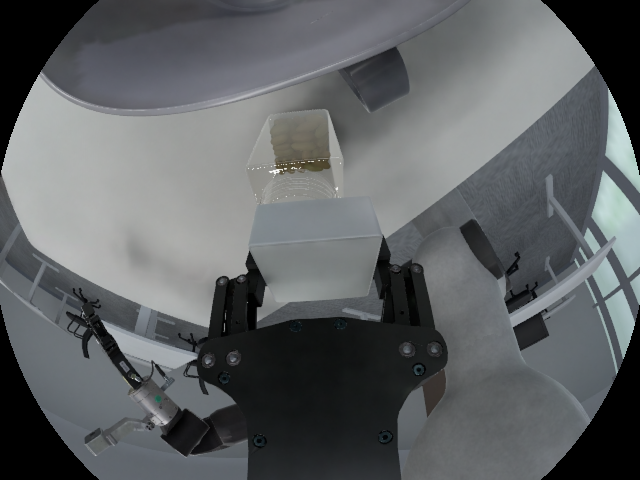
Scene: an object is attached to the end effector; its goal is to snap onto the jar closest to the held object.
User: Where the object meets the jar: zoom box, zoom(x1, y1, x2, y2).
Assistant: zoom(180, 130, 400, 350)
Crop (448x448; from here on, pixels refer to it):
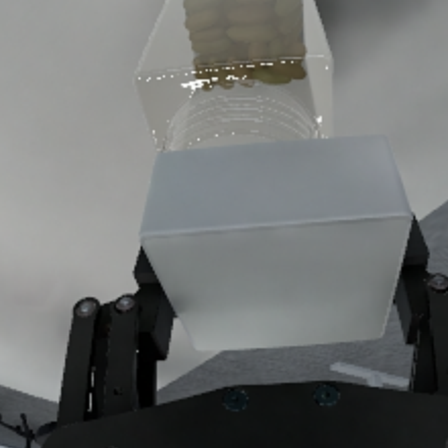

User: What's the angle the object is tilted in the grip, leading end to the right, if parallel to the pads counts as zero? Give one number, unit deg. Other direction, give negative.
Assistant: 0

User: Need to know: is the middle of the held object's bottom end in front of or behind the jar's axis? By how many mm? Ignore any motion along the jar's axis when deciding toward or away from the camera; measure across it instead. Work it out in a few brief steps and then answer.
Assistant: Leading end at [278, 219], jar at [240, 196]
Gap along the axis ≈ 3.2 mm
Pushed straight on, it lands at [278, 211]
Its miss has a component of 16.2 px away from the viewer
Scale that way ≈ 2.44 px/mm
Offset = 16.2 / 2.44 = 6.6 mm
Answer: behind, 6.6 mm

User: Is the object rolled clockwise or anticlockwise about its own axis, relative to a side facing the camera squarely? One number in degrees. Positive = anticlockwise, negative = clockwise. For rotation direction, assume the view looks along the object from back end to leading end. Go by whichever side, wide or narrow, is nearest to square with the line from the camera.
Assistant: 2

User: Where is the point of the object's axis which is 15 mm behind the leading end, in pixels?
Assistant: [281, 263]

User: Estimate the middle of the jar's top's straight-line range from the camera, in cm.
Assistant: 12.5 cm

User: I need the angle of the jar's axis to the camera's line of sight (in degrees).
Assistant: 46°

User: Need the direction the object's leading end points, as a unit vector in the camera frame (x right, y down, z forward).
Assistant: [-0.05, -0.76, 0.65]

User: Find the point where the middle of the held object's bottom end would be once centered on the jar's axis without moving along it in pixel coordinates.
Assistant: [240, 204]

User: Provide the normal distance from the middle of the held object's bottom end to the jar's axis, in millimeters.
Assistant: 12.3 mm
